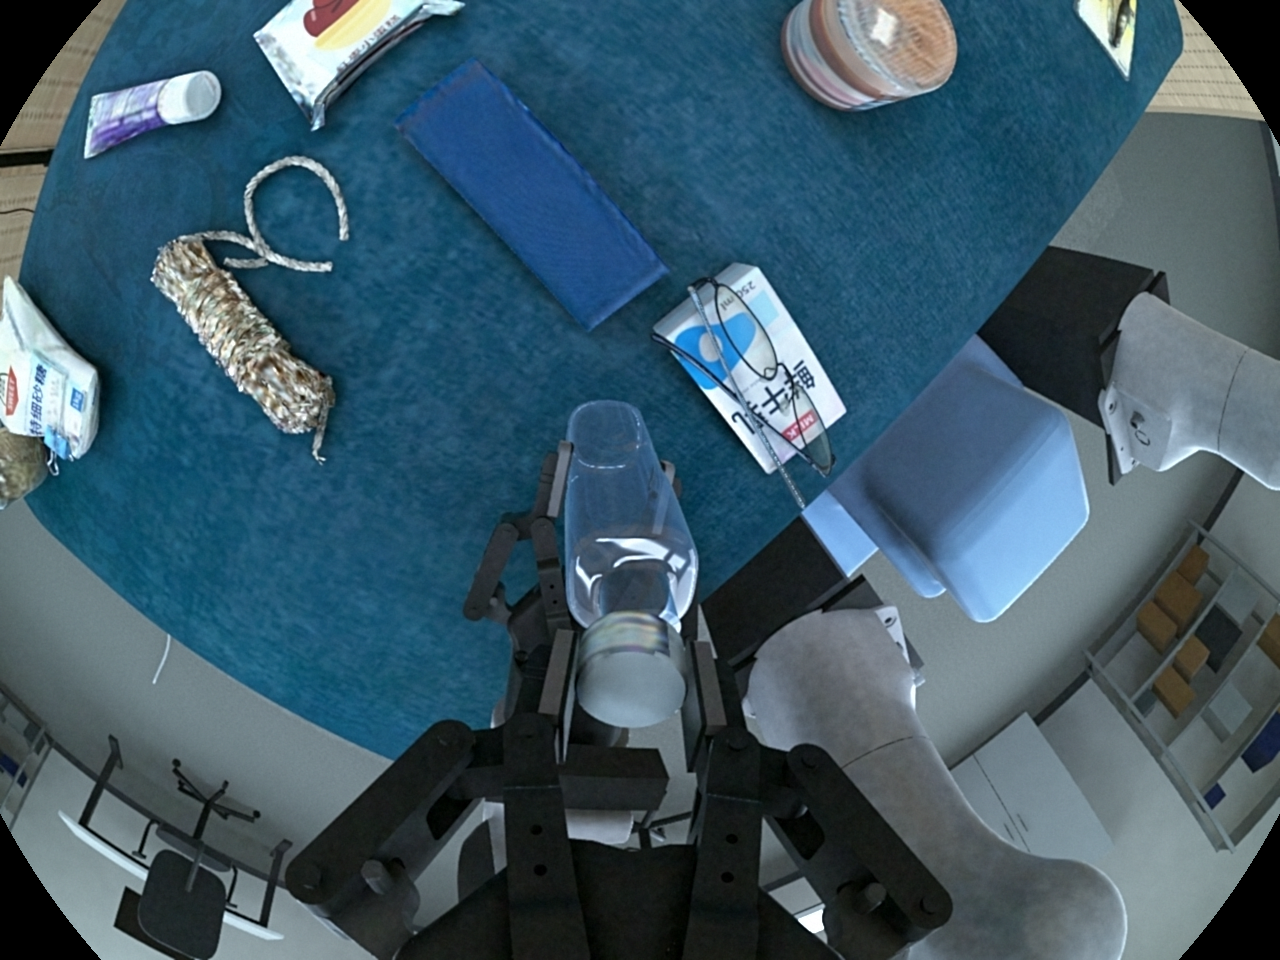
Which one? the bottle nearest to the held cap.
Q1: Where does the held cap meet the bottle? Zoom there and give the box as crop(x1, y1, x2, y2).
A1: crop(530, 550, 720, 740)
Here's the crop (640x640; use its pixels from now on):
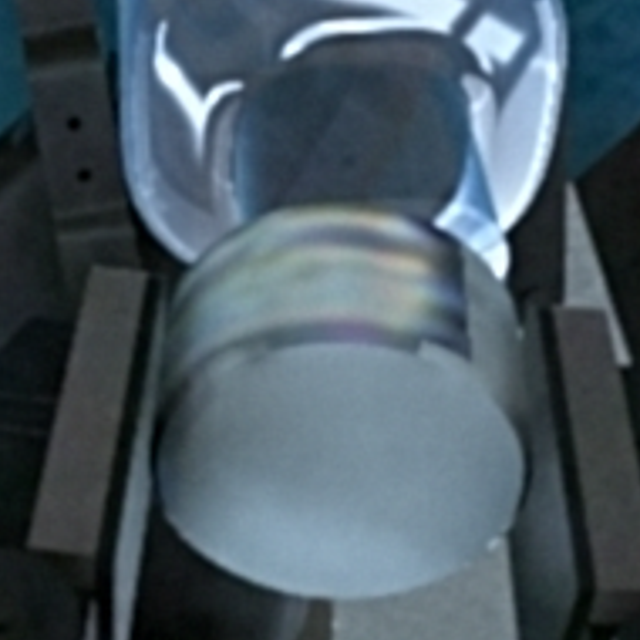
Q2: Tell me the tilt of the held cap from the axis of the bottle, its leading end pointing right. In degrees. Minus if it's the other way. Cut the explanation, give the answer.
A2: 6
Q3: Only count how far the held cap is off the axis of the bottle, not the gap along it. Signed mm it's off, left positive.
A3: 4.2 mm
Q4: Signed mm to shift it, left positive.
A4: -4.2 mm
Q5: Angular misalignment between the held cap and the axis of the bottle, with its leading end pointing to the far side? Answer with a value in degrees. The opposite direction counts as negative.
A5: 7
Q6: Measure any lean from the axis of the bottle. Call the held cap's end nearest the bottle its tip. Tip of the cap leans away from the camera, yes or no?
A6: Yes
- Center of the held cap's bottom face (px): [342, 345]
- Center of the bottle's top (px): [378, 298]
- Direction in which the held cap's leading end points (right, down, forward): [-0.01, -0.37, 0.93]
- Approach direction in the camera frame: [-0.13, -0.47, 0.88]
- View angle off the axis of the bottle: 47°
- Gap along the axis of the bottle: 5.6 mm
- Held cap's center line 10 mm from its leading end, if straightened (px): [354, 424]
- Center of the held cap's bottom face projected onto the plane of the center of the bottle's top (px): [335, 304]
